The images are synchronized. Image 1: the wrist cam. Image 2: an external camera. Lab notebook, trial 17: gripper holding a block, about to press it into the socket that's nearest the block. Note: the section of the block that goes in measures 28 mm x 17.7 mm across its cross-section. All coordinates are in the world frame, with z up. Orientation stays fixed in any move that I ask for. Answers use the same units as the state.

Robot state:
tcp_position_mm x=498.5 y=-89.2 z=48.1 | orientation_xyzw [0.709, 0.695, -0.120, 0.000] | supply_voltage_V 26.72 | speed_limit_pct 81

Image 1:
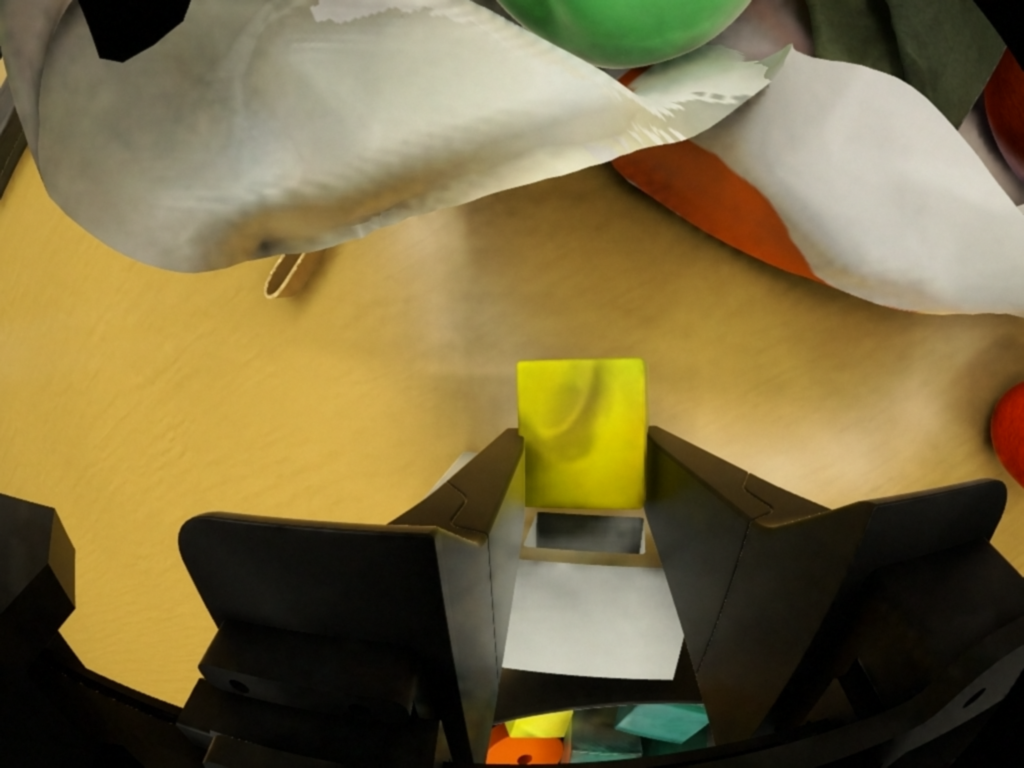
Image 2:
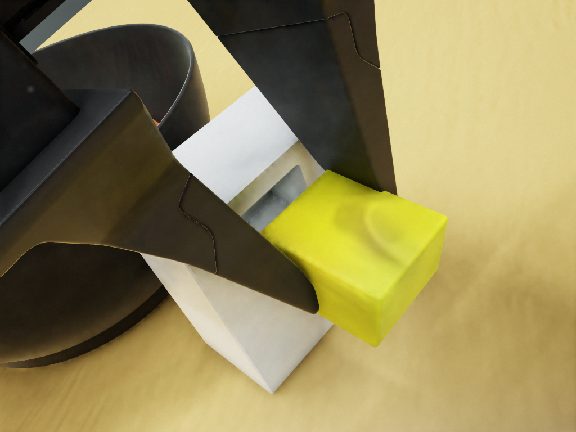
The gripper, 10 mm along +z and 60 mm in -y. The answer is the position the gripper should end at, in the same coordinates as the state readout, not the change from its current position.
x=498.5 y=-149.2 z=58.1
